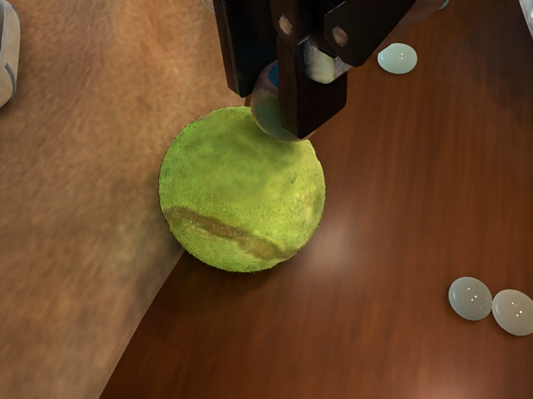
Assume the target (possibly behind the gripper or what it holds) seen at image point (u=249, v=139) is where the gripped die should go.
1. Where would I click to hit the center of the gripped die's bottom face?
(288, 122)
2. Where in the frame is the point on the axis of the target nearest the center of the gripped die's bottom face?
(250, 129)
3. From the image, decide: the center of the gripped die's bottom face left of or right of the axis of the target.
Right
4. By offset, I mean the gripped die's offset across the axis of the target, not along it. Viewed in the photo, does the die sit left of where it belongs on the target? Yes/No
No
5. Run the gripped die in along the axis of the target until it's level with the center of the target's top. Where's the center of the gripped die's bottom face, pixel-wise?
(286, 133)
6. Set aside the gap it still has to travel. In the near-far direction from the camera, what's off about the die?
It's too far from the camera.
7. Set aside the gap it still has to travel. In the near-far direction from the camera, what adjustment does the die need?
Move it nearer the camera.
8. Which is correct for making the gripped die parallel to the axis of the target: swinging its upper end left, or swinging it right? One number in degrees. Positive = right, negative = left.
11
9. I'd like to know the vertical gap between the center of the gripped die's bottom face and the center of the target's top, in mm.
5.6 mm
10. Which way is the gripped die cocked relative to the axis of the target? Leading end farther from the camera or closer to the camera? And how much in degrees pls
Closer, 5°
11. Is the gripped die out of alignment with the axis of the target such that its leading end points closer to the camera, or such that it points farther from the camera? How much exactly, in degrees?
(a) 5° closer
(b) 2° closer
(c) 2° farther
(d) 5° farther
a
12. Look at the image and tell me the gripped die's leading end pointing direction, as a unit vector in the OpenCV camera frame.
[0.05, 0.62, 0.78]
